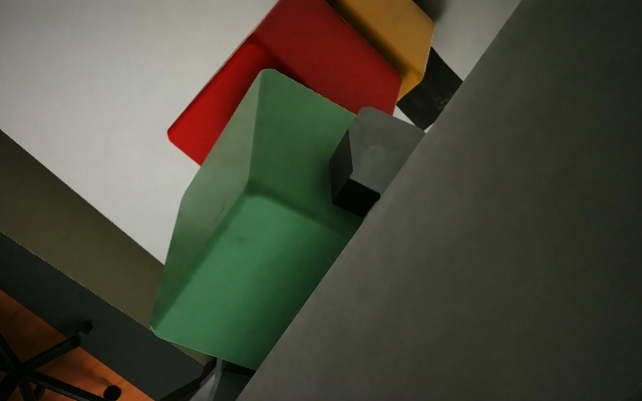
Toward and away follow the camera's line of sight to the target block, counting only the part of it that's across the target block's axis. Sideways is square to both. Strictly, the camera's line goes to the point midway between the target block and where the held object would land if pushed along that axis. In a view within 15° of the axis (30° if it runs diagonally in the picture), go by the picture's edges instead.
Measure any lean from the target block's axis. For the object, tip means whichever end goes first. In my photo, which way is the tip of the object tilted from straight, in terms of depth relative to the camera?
Away from the camera
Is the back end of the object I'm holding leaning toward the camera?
Yes.
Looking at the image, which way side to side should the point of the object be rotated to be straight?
Right
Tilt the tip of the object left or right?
Right
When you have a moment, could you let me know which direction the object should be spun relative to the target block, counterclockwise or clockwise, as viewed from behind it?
Clockwise
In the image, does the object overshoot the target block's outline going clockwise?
No.
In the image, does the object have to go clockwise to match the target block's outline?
Yes.
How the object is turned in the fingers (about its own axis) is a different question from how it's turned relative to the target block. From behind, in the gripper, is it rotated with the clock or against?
with
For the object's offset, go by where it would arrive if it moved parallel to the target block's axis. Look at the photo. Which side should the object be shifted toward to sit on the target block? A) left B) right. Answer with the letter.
A
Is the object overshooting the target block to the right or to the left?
right
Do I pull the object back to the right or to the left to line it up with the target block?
left
